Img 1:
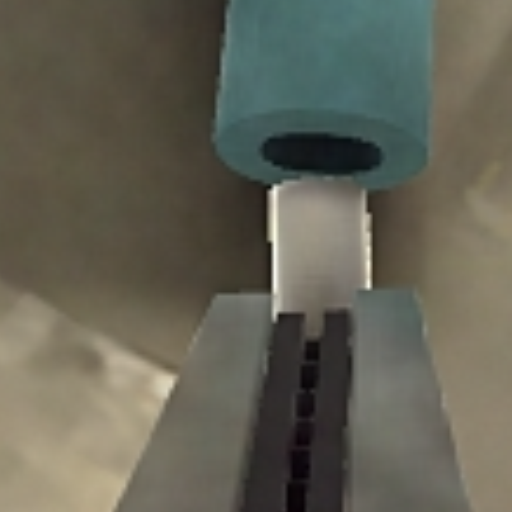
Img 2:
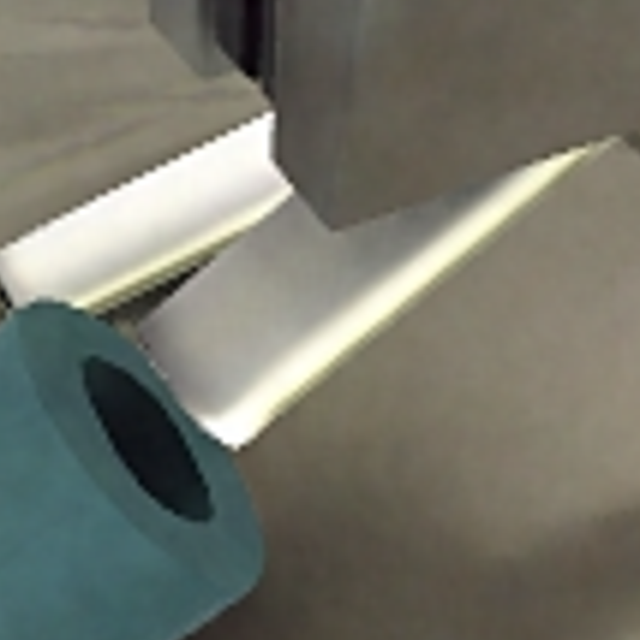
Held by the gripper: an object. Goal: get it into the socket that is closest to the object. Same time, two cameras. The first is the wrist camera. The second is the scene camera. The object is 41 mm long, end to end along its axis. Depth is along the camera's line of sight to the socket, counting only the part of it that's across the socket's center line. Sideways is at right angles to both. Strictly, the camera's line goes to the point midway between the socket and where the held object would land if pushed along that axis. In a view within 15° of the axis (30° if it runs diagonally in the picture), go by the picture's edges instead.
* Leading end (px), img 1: [318, 186]
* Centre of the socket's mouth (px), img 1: [321, 154]
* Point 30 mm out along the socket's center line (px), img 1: [299, 509]
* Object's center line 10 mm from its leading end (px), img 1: [322, 306]
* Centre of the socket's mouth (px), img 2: [148, 438]
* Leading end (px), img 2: [182, 389]
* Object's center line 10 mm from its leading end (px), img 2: [337, 261]
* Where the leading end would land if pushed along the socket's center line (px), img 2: [131, 431]
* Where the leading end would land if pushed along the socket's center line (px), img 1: [320, 147]
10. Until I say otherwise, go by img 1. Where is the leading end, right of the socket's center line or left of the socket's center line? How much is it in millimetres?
Left, 0.1 mm
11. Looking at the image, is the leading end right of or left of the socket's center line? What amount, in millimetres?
Left, 0.1 mm
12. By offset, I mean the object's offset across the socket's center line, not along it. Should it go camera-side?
No.
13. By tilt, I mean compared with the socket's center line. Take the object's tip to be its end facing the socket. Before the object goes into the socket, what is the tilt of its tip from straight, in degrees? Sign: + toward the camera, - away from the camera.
+6°
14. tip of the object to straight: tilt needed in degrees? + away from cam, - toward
+6°
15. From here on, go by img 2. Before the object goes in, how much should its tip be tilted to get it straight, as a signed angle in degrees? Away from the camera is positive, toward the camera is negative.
+8°
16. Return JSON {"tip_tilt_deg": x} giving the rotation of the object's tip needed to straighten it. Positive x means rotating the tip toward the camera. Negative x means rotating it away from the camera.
{"tip_tilt_deg": -8}
